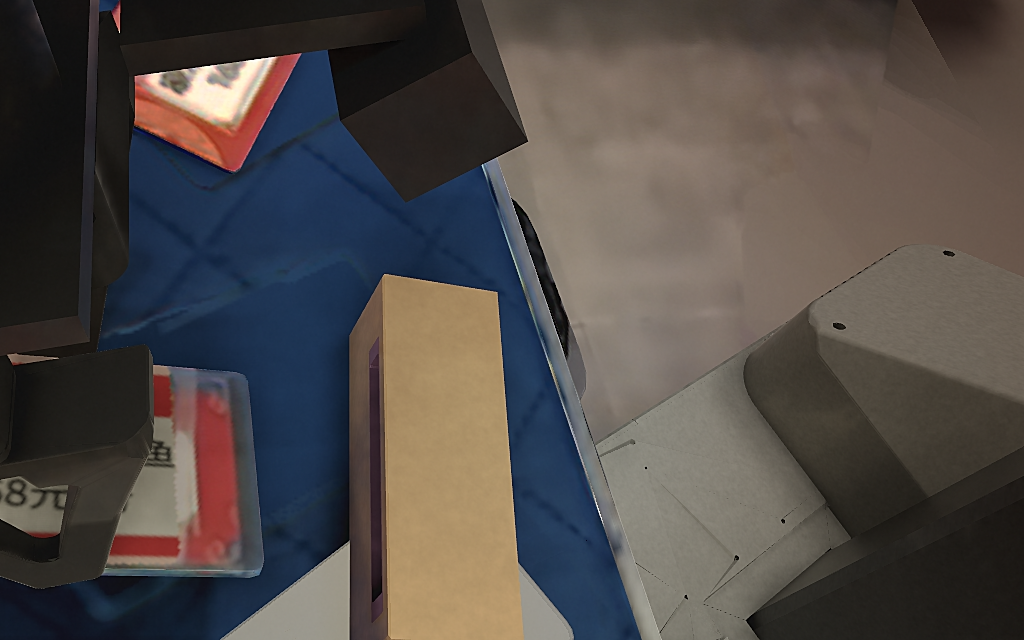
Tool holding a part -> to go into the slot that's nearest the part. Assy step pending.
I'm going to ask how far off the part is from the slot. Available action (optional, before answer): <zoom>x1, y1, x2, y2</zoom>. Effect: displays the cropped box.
<zoom>60, 230, 470, 640</zoom>
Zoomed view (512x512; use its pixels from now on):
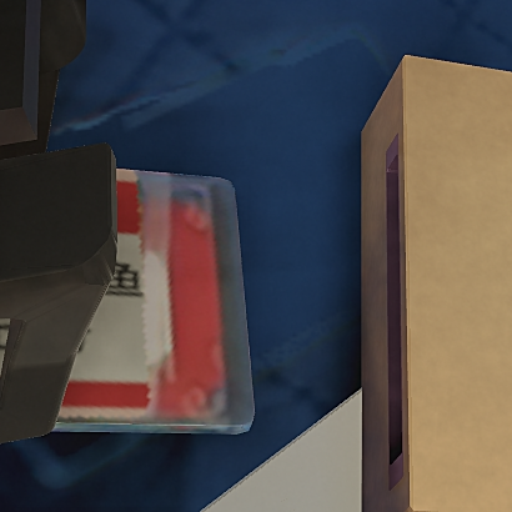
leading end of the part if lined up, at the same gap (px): (246, 287)
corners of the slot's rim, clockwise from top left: (397, 152), (402, 452), (389, 466), (386, 170)

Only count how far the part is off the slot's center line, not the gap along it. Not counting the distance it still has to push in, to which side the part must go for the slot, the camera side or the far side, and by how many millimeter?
To the camera side, 2.5 mm.

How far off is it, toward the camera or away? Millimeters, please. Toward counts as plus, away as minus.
-2.5 mm

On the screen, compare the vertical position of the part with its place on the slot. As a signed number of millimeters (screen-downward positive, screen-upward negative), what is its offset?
+2.1 mm

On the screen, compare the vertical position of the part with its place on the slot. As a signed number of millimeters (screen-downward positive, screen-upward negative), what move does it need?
-2.1 mm

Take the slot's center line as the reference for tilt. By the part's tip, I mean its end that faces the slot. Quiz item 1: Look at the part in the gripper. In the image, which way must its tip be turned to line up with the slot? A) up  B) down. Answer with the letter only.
B

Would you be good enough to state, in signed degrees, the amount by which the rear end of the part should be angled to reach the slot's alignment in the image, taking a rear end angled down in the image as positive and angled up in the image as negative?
-2°
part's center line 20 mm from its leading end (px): (138, 292)

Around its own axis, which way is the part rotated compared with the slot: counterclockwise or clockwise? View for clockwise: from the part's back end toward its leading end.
counterclockwise

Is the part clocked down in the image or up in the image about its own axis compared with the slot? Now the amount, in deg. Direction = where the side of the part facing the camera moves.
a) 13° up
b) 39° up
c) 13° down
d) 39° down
a

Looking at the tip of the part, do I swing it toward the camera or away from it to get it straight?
Toward

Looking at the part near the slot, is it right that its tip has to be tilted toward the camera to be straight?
Yes
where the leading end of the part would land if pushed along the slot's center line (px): (389, 312)
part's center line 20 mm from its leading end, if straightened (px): (138, 288)
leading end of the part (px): (243, 298)
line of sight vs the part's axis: 77°
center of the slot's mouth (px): (393, 302)
